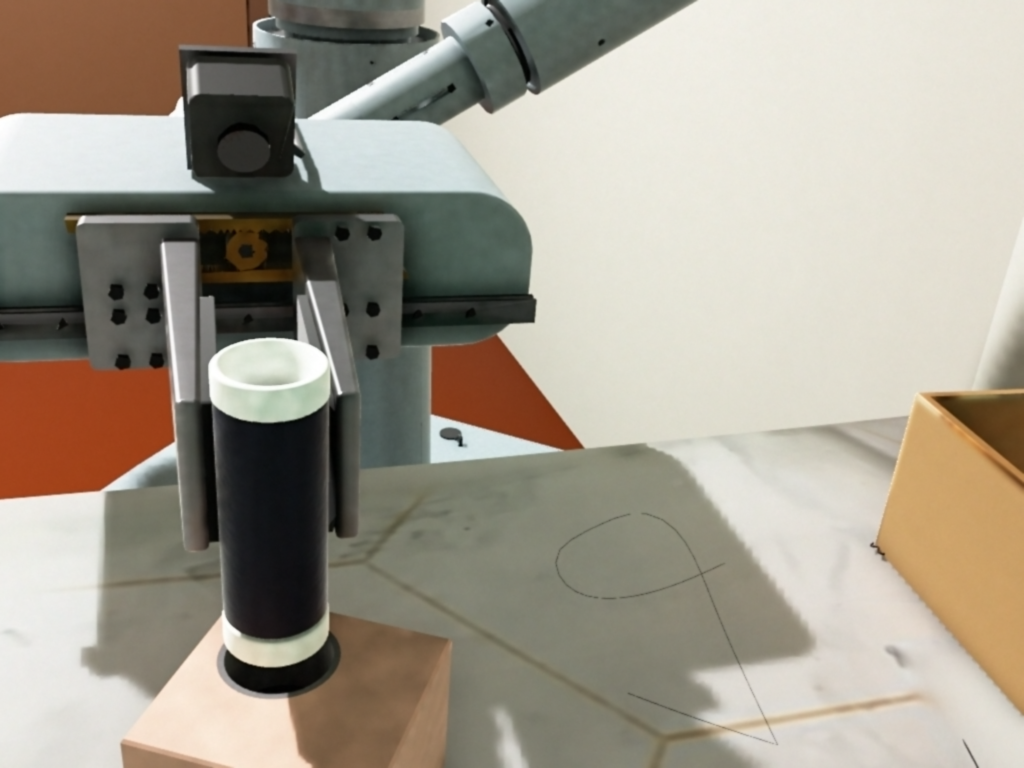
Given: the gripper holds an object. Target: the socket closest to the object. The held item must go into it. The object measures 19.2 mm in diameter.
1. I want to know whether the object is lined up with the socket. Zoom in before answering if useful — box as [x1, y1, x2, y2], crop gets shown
[0, 148, 620, 768]
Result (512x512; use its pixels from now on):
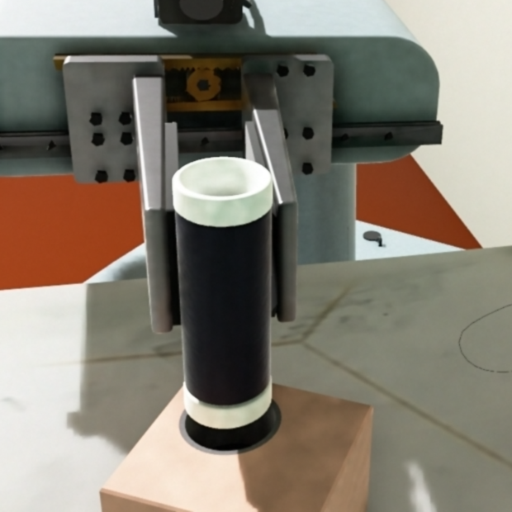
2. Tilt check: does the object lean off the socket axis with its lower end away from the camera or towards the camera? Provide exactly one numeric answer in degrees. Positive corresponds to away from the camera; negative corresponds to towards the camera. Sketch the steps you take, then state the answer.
If it were straight, the object would be seen about 50° from end-on
It's seen about 49° from end-on
Its top leans 50 - 49 = 1° towards the camera, so its lower end points away from the camera
Final answer: 1
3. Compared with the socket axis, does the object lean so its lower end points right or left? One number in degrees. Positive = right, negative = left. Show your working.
Lower end at (228, 400)
50 mm back along its center line: (223, 208)
If it were straight, that would be at (222, 205)
The difference has a component of 1.6 px right
At about 5.08 px/mm, that's 1.6 / 5.08 = 0.3 mm
Its top leans asin(0.3 / 50) = 0° that way
Final answer: 0
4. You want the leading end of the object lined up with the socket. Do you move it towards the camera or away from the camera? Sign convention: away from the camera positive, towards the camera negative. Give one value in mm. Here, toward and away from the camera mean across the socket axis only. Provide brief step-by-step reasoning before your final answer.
Lower end at (228, 400), socket at (230, 419)
Gap along the axis ≈ 7.5 mm
Pushed straight in, it lands at (229, 425)
Its miss has a component of 6.1 px towards the camera
Scale that way ≈ 2.9 px/mm
Offset = 6.1 / 2.9 = 2.1 mm
Final answer: 2.1
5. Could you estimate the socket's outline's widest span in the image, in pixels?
91
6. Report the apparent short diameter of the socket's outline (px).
59
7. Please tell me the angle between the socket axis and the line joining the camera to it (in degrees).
49
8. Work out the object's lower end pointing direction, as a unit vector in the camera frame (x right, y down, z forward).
[-0.08, 0.88, 0.46]
